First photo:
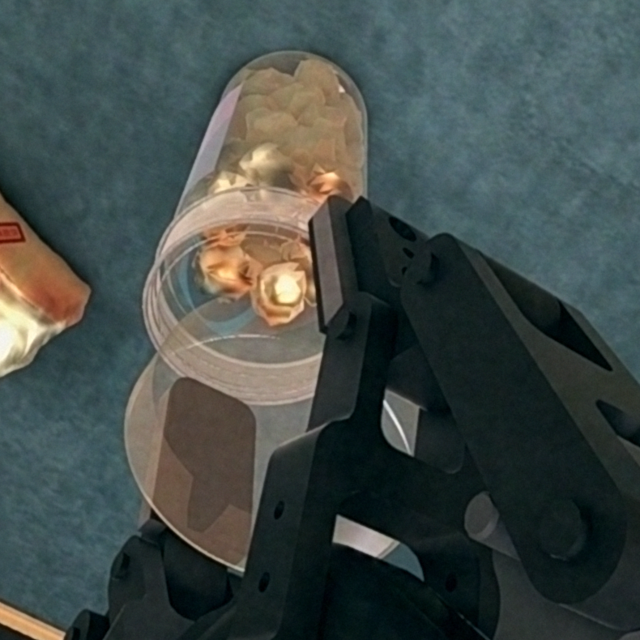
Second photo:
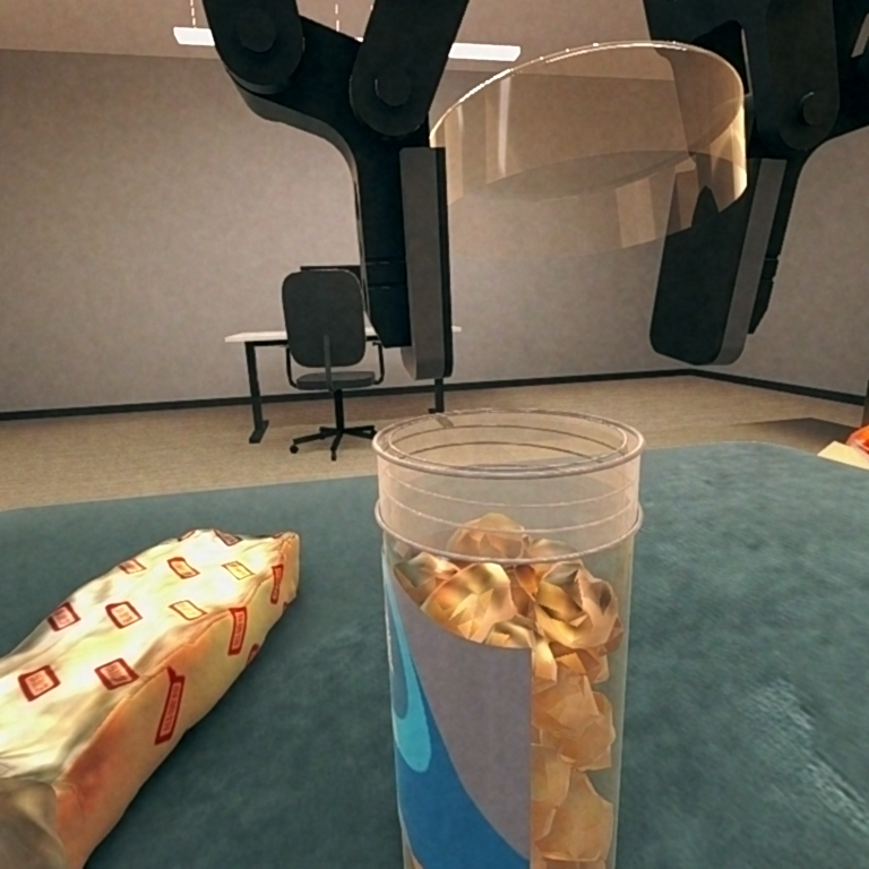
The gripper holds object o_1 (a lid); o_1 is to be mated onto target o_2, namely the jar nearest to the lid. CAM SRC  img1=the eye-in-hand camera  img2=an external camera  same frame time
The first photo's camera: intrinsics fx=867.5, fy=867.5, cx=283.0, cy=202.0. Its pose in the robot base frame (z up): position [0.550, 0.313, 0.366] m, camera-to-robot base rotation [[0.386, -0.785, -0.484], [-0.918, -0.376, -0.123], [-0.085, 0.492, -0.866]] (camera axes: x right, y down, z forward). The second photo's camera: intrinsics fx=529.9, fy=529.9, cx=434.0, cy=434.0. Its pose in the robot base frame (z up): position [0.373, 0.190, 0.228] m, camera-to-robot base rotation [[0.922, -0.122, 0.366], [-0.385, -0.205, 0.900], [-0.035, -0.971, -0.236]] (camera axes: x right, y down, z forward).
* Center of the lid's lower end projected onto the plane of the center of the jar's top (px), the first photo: (300, 291)
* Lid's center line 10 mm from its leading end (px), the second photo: (574, 165)
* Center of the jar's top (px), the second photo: (504, 433)
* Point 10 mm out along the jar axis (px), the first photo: (250, 345)
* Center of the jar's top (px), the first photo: (255, 318)
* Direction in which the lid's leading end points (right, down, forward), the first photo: [0.23, -0.39, 0.89]
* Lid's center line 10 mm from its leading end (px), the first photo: (273, 448)
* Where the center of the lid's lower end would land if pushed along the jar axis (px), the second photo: (571, 432)
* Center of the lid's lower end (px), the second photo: (577, 220)
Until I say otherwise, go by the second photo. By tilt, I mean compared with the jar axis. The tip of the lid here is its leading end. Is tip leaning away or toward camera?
toward
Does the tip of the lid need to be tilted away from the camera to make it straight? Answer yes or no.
yes
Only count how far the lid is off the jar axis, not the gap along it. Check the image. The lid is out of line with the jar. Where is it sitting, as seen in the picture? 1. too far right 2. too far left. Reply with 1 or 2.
1
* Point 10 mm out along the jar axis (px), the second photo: (503, 385)
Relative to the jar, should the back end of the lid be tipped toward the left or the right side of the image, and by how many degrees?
Toward the right side, 4 degrees
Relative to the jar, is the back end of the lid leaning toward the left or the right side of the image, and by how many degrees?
Toward the left side, 4 degrees
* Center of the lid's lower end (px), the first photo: (286, 414)
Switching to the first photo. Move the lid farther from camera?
Yes
